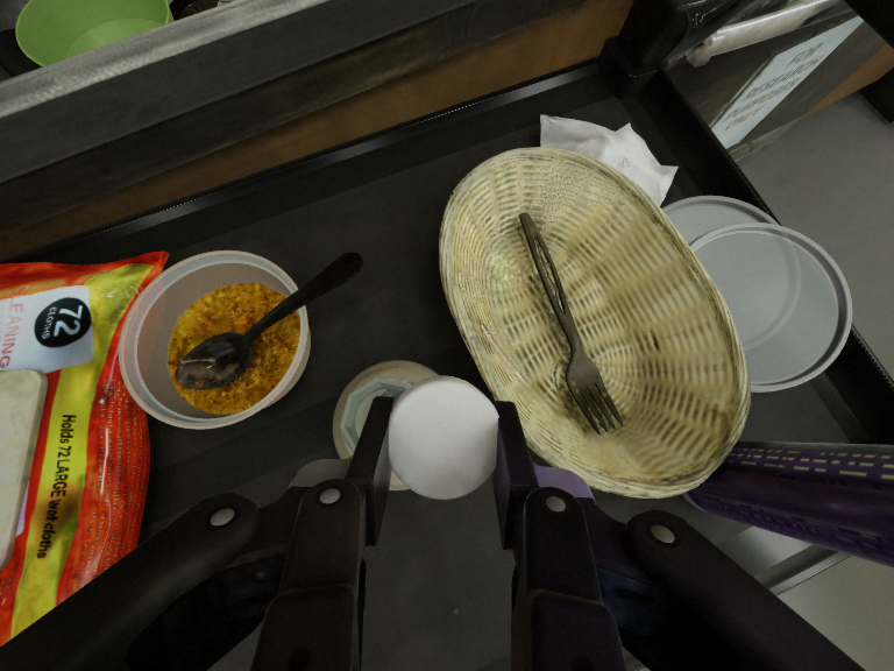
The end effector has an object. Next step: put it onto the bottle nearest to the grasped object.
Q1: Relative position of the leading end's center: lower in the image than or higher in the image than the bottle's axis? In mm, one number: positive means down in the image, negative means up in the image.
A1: 3.4
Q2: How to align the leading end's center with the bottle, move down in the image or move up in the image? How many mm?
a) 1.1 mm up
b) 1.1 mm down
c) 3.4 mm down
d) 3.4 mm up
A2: d
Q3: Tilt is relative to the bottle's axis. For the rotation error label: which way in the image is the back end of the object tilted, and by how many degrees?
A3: Right, 4°
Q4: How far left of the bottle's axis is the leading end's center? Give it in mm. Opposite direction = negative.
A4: -20.4
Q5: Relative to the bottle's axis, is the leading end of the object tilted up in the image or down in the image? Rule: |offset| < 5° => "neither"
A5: up
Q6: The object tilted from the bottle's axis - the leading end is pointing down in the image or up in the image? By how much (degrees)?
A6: up, 13°
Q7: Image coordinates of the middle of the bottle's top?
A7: (382, 419)
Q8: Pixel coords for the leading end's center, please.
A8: (442, 429)
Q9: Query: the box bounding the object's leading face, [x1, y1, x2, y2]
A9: [388, 375, 494, 483]
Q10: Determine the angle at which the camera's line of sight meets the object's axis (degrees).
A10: 13°
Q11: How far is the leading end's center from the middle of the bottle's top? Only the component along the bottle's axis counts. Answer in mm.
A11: Unclear when looking along the axis: roughly 4 to 18 mm. A look from the side would help.
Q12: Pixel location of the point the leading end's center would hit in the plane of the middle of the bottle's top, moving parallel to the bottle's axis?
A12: (442, 429)
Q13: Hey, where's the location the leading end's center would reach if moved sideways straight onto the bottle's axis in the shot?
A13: (378, 418)
